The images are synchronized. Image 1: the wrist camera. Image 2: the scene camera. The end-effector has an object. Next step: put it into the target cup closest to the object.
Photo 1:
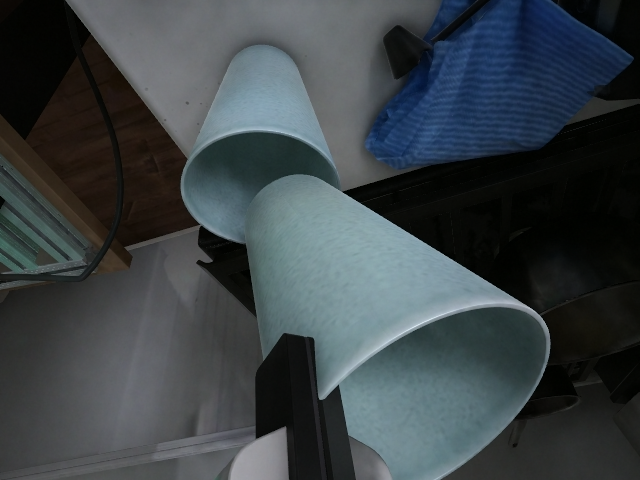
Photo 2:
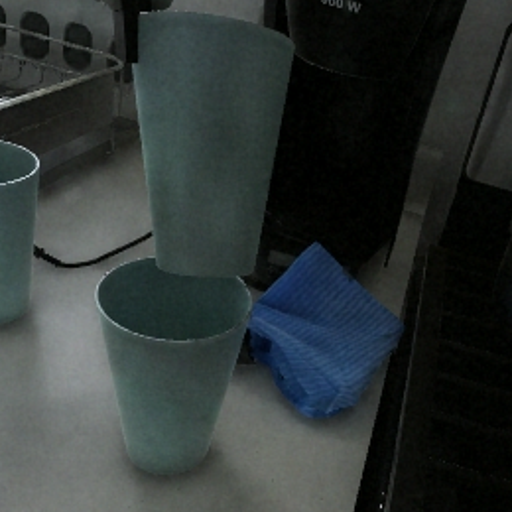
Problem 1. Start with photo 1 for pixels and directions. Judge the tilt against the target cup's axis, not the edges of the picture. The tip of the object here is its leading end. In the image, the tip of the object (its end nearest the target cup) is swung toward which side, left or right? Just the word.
left

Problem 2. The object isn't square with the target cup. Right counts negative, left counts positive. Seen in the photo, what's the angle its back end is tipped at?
-15.2°

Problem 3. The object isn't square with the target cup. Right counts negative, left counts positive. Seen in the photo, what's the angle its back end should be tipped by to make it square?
15.2°

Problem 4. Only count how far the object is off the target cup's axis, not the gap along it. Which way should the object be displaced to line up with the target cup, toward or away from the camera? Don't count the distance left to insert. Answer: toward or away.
toward

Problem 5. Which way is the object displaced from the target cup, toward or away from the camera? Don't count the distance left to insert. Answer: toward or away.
away

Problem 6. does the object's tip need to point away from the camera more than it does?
no

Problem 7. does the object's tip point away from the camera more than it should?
yes

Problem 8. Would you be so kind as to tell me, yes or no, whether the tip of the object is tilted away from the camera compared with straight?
Yes

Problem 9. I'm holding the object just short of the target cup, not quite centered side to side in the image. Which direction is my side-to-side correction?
Leftward.
